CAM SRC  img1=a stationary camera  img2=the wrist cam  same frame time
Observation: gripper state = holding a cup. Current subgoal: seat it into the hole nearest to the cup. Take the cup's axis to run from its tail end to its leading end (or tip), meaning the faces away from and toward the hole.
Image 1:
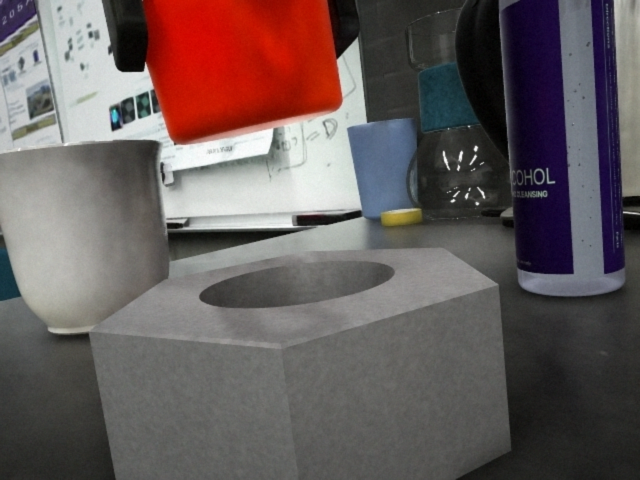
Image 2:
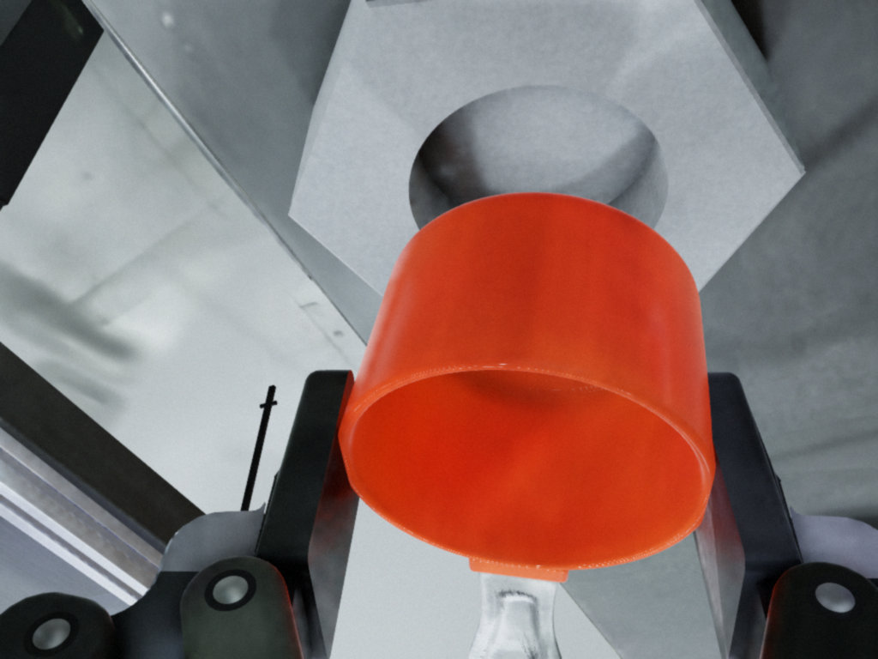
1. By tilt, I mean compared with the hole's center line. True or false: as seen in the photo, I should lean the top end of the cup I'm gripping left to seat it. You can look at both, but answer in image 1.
False

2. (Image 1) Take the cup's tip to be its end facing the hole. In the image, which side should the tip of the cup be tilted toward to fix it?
Left

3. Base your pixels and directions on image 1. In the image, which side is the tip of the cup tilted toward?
Right

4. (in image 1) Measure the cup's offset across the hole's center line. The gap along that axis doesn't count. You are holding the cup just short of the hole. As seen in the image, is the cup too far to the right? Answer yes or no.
No

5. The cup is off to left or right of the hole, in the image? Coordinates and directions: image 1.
Left

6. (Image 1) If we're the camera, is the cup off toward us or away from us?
away from us

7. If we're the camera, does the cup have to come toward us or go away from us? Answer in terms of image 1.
toward us

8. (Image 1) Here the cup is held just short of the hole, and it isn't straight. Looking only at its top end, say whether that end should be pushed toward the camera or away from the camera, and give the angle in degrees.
Away from the camera, 3°
